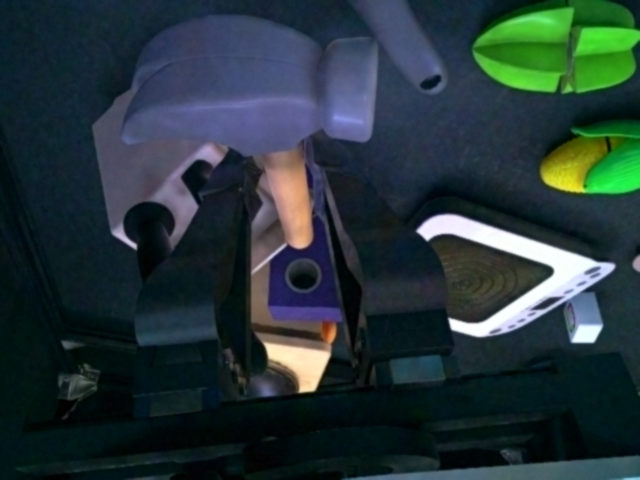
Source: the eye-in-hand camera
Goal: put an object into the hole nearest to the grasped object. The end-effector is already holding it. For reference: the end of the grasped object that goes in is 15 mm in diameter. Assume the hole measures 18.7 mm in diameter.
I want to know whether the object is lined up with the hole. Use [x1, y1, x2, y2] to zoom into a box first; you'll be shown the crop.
[250, 180, 390, 320]
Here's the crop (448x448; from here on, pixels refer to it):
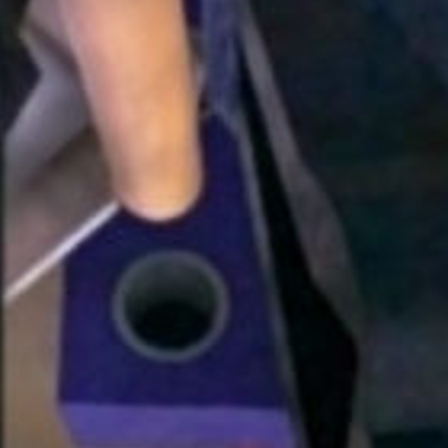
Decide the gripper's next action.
Tilt the object's tail end 3.0 degrees to the right, pivoting on its leading end. Move the object 7.0 mm nearer to the camera. Then push it straight in.
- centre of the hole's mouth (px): (170, 304)
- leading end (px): (159, 179)
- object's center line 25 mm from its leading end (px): (147, 132)
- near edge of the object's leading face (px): (162, 221)
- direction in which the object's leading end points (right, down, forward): [0.03, 0.28, 0.96]
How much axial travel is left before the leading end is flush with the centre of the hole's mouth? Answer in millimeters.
Can't tell exactly when looking along the axis: roughly 44 to 78 mm. A side view would help.
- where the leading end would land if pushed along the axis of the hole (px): (165, 271)
